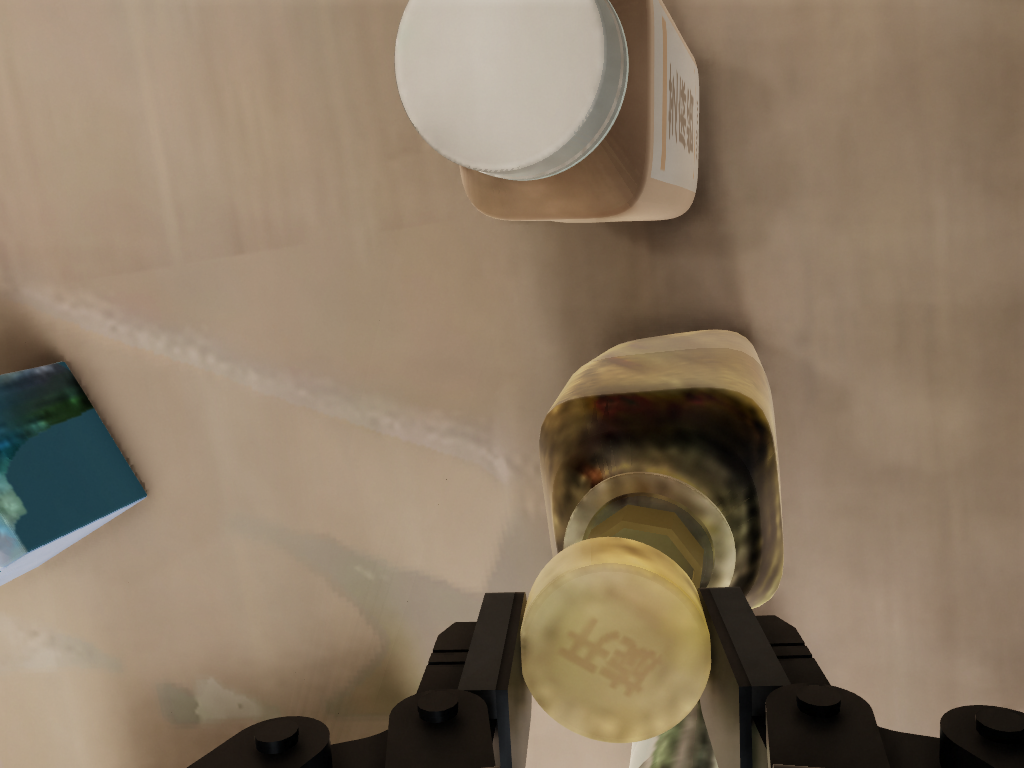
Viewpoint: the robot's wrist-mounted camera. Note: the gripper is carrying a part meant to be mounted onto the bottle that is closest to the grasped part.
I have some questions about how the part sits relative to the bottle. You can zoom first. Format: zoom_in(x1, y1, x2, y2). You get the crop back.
zoom_in(470, 430, 780, 740)
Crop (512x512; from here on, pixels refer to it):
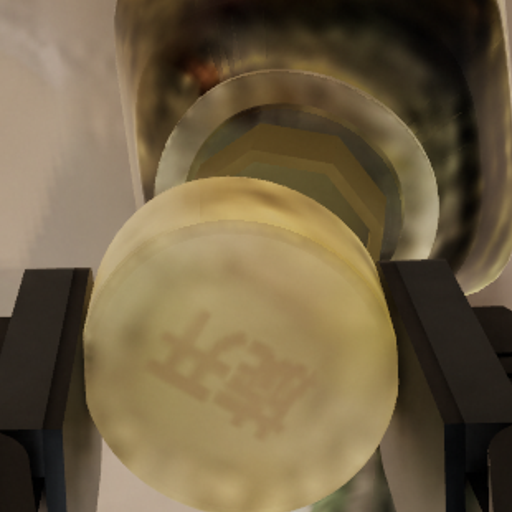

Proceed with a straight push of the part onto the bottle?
Not yet. Tilt the part's rear end 9° left and 8° farther from the camera, pivoting on its leading end. Move the part 3 mm right and 2 mm farther from the camera. Then guide it straight on.

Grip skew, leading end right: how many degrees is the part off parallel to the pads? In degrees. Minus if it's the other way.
-1
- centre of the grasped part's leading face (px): (236, 314)
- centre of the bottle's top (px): (279, 248)
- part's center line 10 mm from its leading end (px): (242, 350)
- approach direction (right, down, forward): [0.23, -0.17, 0.96]
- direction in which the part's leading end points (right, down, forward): [0.06, -0.07, 1.00]
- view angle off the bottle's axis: 23°
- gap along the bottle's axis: 25 mm
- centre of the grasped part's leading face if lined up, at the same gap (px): (255, 342)
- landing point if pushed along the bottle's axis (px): (262, 224)
